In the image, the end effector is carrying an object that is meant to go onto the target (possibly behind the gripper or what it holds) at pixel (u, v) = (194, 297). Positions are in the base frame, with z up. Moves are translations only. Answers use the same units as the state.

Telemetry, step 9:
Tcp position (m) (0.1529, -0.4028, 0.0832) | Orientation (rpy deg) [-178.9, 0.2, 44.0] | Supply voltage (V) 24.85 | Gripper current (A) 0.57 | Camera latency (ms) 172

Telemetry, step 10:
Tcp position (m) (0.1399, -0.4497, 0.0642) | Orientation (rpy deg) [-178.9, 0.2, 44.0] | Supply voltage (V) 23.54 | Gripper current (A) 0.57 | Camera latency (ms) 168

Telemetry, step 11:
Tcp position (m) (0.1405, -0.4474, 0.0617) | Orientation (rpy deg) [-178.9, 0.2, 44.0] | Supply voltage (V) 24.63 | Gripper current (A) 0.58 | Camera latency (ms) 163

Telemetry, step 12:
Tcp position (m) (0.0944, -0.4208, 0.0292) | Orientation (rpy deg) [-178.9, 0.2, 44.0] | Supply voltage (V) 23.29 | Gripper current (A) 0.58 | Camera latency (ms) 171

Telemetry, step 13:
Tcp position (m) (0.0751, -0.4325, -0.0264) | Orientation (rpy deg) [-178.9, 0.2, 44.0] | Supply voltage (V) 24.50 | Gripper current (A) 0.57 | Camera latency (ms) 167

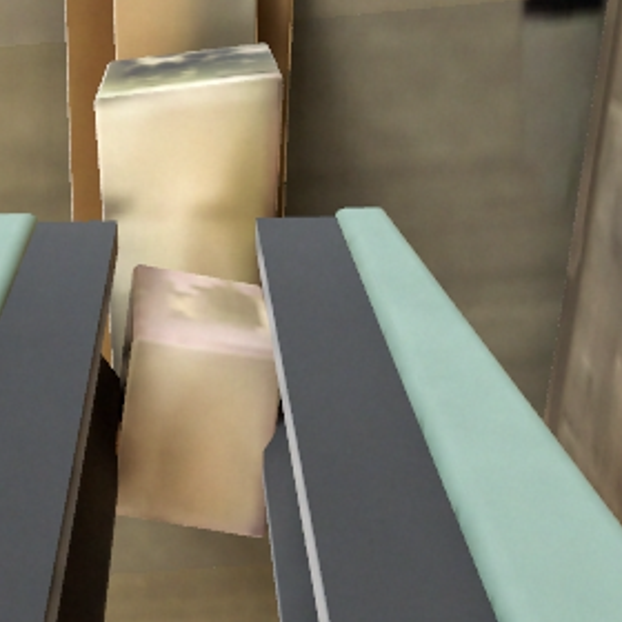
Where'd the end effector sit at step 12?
(0.0944, -0.4208, 0.0292)
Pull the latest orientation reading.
[-178.9, 0.2, 44.0]
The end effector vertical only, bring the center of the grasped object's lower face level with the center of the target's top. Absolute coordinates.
(0.0751, -0.4325, -0.0292)
